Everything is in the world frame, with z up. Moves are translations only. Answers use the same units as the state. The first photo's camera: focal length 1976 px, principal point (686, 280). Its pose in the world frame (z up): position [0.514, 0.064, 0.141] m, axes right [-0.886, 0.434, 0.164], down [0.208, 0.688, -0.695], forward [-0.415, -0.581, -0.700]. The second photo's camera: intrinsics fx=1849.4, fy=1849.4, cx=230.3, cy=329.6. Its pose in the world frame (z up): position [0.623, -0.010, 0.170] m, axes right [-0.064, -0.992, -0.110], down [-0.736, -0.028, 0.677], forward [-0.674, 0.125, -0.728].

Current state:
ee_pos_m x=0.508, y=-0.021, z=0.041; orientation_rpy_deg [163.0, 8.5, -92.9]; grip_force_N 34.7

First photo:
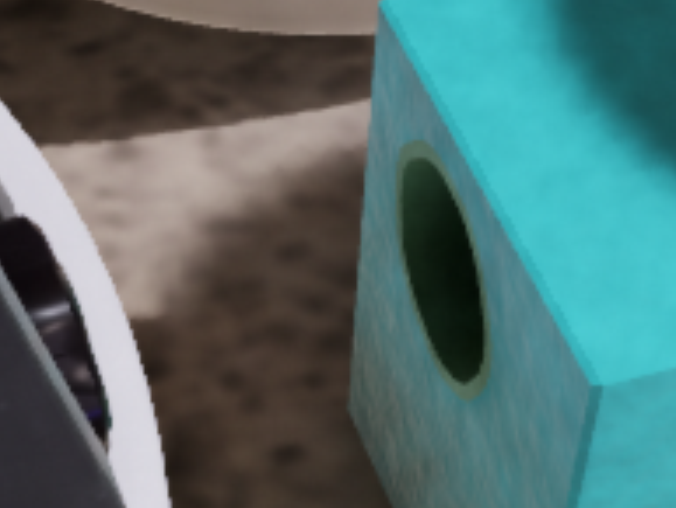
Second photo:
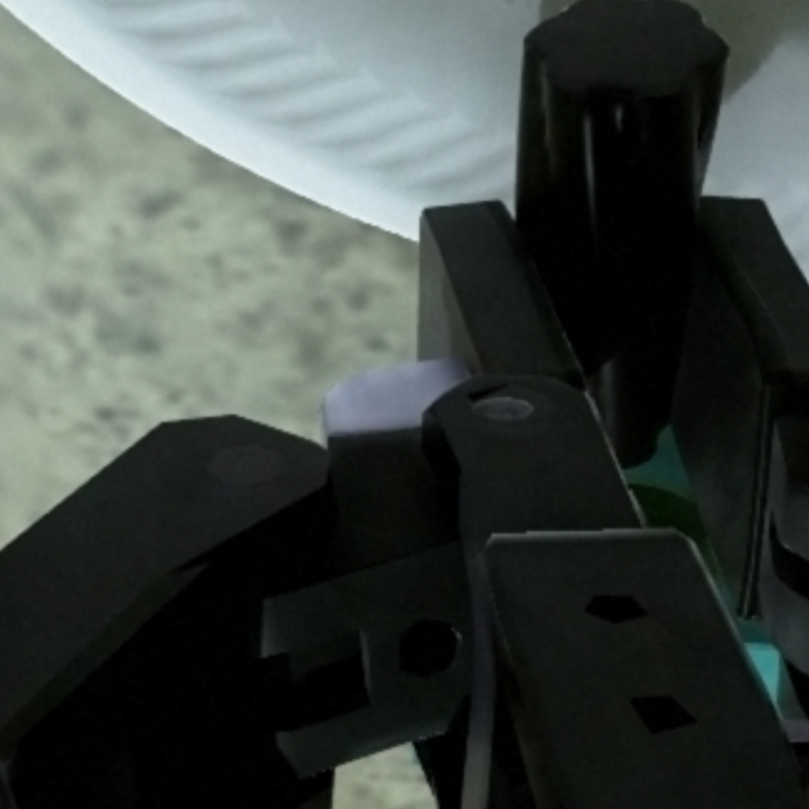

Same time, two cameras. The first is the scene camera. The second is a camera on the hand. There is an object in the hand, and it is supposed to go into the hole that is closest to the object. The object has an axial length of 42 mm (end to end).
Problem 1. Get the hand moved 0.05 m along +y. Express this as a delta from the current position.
x=0.000, y=0.050, z=0.000
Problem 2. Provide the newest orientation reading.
[163.0, 8.5, -92.9]
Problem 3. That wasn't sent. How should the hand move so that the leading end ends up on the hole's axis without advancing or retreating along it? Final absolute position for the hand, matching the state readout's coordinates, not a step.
x=0.508, y=-0.029, z=0.030
